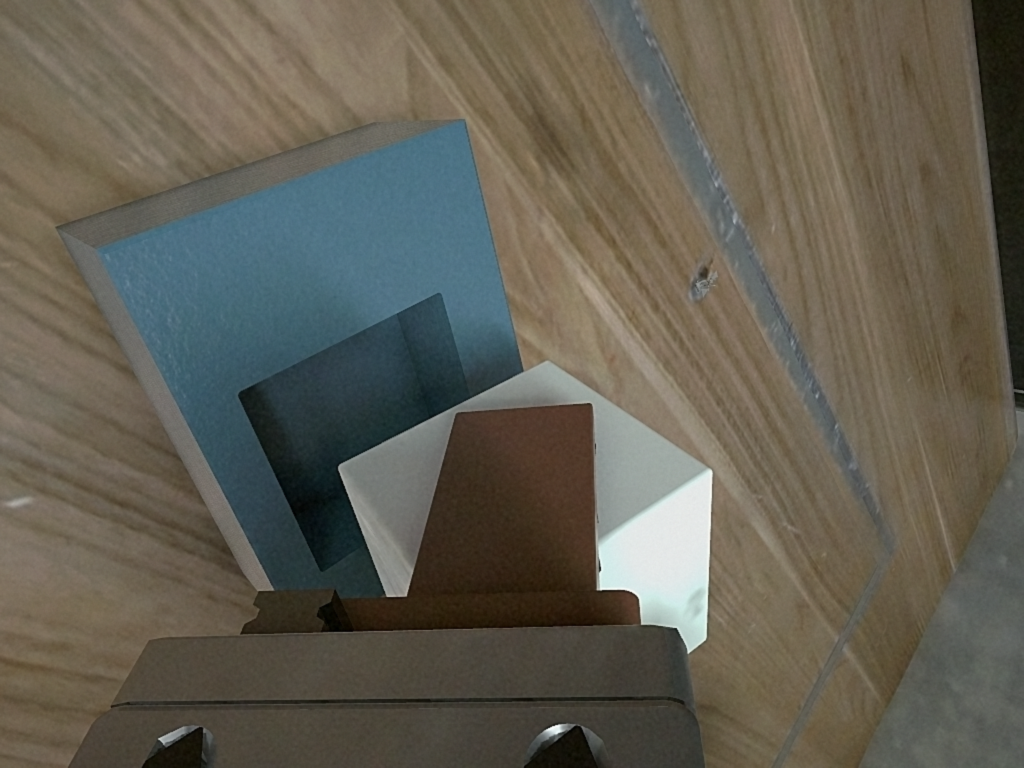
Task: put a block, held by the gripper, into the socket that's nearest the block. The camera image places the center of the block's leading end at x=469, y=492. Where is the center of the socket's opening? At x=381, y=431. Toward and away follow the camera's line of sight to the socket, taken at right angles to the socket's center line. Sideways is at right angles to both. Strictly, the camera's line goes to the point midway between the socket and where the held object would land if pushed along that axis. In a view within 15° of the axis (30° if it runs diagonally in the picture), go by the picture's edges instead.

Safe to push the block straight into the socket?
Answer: Not yet. Swing the block's back end 11° up in the image, pivoting on its leading end. Move the block 1 mm up in the image and 10 mm towards the camera. Then slide it straight in.

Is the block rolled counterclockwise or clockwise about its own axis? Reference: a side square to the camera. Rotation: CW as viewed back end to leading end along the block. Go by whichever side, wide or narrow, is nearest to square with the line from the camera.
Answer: clockwise
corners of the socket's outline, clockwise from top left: x=236, y=393, x=440, y=291, x=488, y=460, x=321, y=573
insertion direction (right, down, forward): [-0.64, -0.25, 0.73]
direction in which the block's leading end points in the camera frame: [-0.55, -0.42, 0.72]
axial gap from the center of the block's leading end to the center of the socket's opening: 30 mm
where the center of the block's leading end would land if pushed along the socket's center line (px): x=404, y=452
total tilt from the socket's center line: 11°
